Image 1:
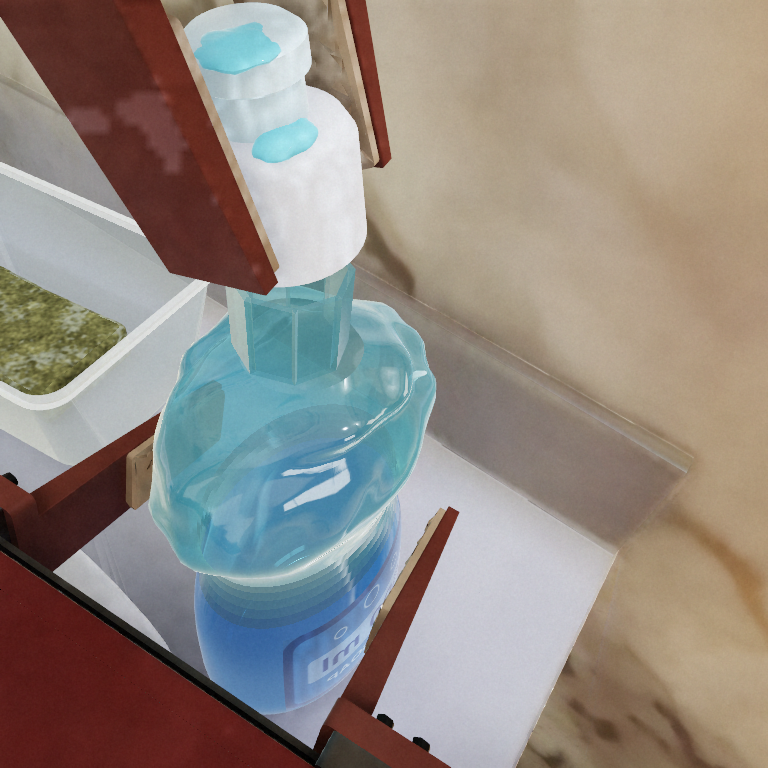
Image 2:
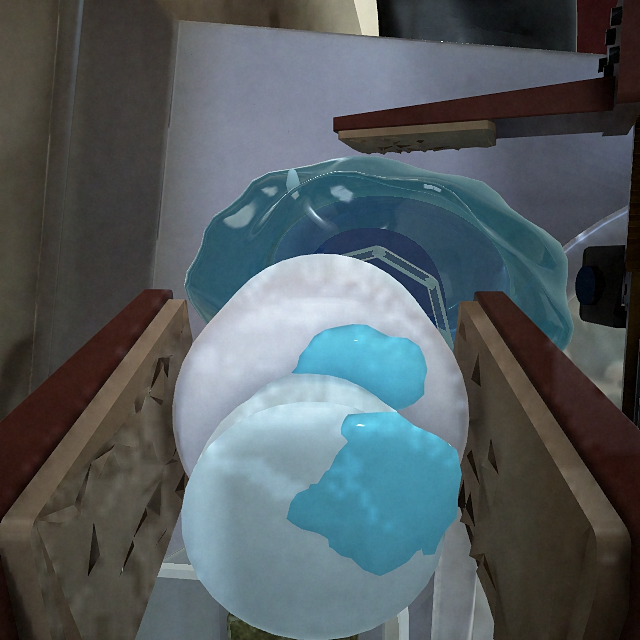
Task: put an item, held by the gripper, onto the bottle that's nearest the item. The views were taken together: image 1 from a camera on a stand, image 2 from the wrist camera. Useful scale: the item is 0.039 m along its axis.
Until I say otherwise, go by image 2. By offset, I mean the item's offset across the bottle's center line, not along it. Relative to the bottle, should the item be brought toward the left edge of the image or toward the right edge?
It should be brought toward the right edge.
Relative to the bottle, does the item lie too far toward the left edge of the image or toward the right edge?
It lies too far toward the left edge.
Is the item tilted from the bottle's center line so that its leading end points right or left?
Left
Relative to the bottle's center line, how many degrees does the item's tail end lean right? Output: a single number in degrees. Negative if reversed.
8
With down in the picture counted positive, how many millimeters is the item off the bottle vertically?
3.8 mm
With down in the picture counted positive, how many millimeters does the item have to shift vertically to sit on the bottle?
-3.8 mm
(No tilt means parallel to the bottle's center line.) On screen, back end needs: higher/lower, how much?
Higher, 6°
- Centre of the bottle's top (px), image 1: [291, 269]
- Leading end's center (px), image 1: [289, 232]
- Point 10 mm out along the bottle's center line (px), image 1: [291, 226]
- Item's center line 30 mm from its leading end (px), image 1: [257, 81]
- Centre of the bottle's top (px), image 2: [362, 335]
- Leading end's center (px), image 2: [322, 366]
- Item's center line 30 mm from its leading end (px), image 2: [317, 468]
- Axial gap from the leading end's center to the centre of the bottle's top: 4.2 mm
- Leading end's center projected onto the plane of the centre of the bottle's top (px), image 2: [327, 361]
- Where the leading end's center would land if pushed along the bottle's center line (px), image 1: [289, 249]
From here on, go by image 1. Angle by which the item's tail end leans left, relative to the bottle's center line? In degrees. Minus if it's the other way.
9
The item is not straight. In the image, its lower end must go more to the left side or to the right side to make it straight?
left
